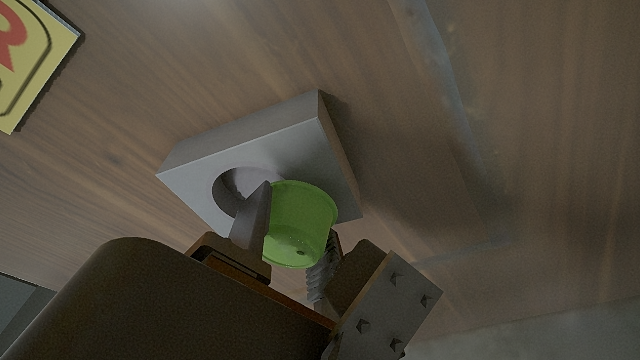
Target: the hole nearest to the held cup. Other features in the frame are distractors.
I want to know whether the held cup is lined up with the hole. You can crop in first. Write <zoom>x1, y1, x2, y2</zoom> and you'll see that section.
<zoom>180, 70, 440, 330</zoom>
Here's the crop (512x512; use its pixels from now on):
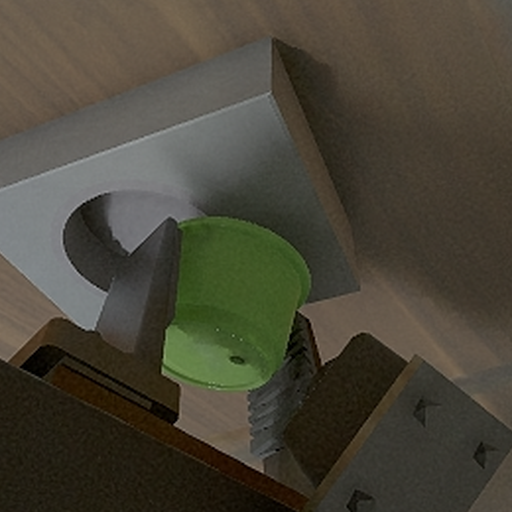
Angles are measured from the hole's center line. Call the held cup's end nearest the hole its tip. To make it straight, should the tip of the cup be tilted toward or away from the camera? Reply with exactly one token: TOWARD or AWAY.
AWAY
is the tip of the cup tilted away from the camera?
no
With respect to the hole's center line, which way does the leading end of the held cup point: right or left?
right
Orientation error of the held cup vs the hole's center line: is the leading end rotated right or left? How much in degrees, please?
9 deg right
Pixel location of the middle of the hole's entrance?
[146, 252]
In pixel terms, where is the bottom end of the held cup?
[232, 271]
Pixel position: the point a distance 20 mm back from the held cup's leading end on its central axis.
[216, 324]
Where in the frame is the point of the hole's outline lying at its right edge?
[227, 264]
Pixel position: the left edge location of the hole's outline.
[62, 240]
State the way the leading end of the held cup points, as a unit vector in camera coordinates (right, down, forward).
[0.17, -0.71, 0.68]
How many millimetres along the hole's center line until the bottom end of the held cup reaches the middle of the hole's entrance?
7.7 mm
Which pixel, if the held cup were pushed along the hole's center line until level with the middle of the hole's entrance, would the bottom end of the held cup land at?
[233, 253]
